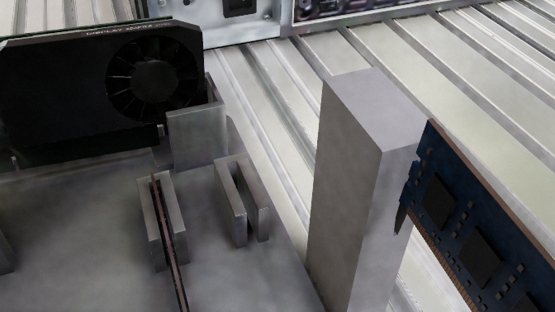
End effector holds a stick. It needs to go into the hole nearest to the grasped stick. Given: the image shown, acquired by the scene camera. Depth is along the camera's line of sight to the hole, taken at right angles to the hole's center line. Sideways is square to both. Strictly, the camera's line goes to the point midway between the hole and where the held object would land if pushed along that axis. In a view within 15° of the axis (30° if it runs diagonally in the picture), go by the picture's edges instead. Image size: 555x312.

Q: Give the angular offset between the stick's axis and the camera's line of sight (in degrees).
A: 59°
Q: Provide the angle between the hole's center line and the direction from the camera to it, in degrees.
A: 61°
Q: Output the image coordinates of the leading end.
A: (414, 163)
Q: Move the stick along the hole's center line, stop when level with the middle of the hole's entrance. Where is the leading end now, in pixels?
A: (404, 152)
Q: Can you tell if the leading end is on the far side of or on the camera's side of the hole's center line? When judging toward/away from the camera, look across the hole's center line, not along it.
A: camera's side
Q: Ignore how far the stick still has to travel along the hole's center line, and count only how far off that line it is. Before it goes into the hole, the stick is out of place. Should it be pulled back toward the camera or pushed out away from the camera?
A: Pushed out
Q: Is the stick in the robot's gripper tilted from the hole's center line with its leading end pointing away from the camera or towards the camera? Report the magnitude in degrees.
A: towards, 2°
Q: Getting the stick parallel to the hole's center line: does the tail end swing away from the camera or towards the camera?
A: towards
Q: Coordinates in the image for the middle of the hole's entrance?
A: (405, 203)
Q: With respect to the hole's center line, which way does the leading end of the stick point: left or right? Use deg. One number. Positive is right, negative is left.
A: +3
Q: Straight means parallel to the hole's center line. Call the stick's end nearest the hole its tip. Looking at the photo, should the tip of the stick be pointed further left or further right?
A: It should be pointed further left.
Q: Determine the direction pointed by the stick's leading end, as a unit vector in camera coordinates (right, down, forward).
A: [-0.28, -0.67, 0.69]
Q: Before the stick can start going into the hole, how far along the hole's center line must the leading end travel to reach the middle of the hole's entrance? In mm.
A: 4.1 mm
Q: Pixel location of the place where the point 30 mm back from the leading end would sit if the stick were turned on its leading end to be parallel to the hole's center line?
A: (499, 262)
